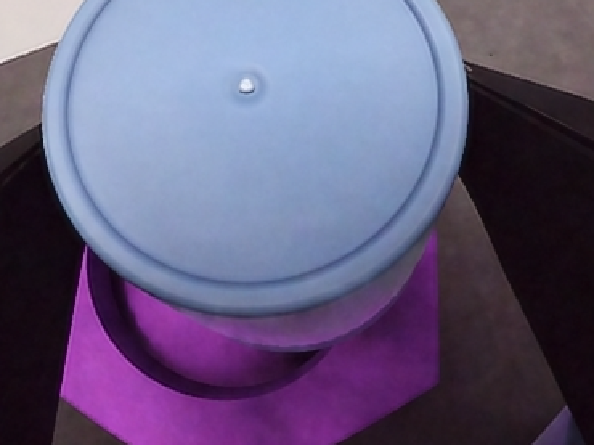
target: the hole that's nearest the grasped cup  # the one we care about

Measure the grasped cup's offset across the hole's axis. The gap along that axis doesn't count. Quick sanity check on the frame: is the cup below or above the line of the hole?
Above

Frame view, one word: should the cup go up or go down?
down

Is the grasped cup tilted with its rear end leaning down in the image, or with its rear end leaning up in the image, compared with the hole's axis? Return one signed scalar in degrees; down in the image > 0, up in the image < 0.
-3

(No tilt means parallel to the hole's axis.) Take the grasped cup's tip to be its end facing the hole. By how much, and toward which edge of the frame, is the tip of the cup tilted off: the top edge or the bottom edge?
3° toward the bottom edge

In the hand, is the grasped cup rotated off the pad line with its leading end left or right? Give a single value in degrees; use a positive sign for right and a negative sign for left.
1
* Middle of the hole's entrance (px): (217, 263)
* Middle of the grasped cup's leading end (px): (288, 216)
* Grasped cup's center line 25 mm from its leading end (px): (283, 202)
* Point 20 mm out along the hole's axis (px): (206, 261)
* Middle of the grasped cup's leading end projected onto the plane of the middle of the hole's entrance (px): (288, 217)
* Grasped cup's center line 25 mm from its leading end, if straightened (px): (285, 207)
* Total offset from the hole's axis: 27.1 mm
